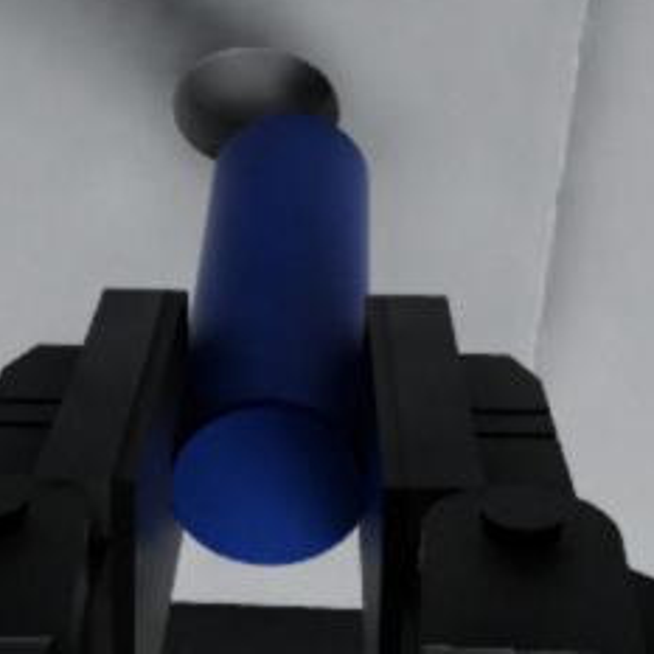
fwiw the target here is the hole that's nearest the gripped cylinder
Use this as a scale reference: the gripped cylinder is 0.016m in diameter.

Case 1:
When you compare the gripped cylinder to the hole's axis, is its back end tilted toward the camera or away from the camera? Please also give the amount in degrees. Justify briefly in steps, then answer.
Leading end at [291, 180]
30 mm back along its center line: [278, 348]
If it were straight, that would be at [274, 418]
The difference has a component of 59.5 px toward the camera
At about 7.27 px/mm, that's 59.5 / 7.27 = 8.2 mm
Its back end leans asin(8.2 / 30) = 16° that way, so its leading end points away from the camera
So: toward, 16°
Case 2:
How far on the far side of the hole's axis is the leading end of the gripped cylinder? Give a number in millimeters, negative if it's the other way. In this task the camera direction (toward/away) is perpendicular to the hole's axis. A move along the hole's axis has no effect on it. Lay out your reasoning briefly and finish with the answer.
Leading end at [291, 180], hole at [255, 111]
Gap along the axis ≈ 6.4 mm
Pushed straight in, it lands at [294, 137]
Its miss has a component of 23.0 px away from the camera
Scale that way ≈ 6.99 px/mm
Offset = 23.0 / 6.99 = 3.3 mm
So: 3.3
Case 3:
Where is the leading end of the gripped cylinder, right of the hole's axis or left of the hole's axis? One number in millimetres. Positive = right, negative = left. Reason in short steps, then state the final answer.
Leading end at [291, 180], hole at [255, 111]
Gap along the axis ≈ 6.4 mm
Pushed straight in, it lands at [294, 137]
Its miss has a component of 40.8 px right
Scale that way ≈ 9.56 px/mm
Offset = 40.8 / 9.56 = 4.3 mm
So: 4.3
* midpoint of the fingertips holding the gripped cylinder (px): [271, 437]
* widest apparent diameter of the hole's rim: 166 px
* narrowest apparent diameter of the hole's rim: 121 px
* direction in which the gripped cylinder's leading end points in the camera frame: [0.01, -0.39, 0.92]
